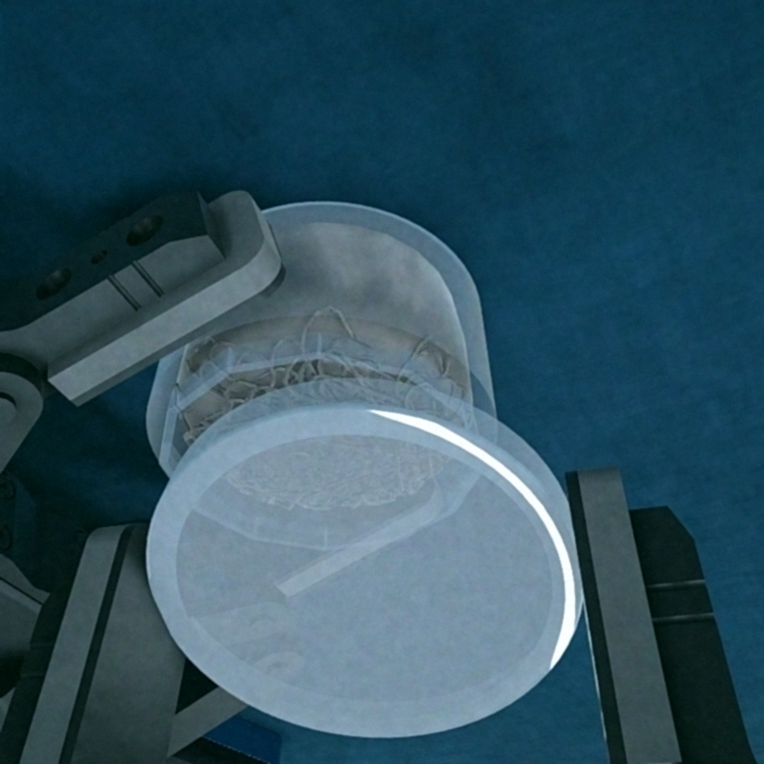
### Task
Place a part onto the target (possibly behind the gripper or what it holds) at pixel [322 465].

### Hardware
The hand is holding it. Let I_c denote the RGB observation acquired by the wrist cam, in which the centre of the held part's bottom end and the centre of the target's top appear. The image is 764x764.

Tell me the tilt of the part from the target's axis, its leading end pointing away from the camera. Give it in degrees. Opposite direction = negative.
18
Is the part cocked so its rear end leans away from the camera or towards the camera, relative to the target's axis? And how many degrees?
towards, 18°
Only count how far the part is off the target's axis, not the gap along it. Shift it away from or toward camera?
Away
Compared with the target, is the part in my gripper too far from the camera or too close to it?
It's too close to the camera.
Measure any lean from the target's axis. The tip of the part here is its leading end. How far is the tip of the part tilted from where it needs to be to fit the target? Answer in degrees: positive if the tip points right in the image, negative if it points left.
+6°
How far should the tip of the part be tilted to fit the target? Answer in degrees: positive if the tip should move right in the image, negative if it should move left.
-6°
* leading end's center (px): (366, 559)
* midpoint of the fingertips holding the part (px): (359, 544)
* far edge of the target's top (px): (322, 550)
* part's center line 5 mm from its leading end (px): (362, 583)
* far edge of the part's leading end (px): (352, 700)
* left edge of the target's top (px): (158, 460)
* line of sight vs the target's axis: 53°
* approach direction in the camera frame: [0.00, -0.74, 0.67]
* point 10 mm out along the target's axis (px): (319, 516)
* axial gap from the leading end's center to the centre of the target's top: 0.0208 m
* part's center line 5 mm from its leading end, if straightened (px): (365, 590)
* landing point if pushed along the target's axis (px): (367, 445)
